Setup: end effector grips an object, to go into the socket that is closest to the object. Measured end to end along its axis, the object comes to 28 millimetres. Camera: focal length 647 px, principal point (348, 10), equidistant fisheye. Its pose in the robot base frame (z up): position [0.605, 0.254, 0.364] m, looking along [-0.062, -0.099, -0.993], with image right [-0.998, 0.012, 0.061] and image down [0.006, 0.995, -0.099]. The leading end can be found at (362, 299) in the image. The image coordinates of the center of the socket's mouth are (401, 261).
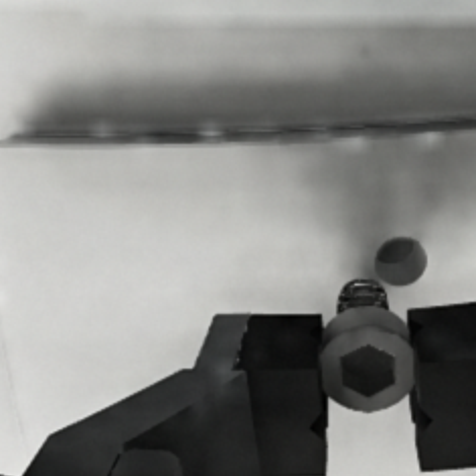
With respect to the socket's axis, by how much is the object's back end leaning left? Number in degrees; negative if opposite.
3

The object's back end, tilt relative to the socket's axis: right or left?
left

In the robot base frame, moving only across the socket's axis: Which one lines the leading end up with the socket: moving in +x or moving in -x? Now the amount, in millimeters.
-x, 7.2 mm

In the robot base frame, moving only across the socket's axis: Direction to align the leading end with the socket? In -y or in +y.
-y

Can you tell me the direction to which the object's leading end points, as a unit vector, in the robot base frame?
[-0.06, 0.01, -1.00]

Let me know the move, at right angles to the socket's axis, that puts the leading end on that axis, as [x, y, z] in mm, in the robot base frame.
[-7.2, -5.3, 0.0]

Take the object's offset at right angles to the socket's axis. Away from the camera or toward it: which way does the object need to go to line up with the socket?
toward

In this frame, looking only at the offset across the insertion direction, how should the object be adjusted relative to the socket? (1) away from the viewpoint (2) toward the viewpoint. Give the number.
2

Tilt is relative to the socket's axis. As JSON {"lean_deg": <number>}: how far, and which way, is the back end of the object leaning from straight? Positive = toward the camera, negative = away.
{"lean_deg": 2}

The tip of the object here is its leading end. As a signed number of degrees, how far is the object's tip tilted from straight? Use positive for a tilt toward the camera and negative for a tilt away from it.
-2°

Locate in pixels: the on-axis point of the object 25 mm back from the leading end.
(367, 360)

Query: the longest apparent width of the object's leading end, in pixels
50 px

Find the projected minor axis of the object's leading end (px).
45 px

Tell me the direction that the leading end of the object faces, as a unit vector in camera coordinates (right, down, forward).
[-0.01, 0.11, 0.99]

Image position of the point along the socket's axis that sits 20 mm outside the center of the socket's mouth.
(420, 299)

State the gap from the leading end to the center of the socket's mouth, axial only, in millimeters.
4.3 mm

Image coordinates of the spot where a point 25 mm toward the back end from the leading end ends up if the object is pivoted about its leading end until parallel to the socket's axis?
(377, 362)

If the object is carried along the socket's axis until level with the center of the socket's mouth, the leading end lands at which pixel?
(360, 291)

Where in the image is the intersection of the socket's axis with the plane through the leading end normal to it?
(404, 268)
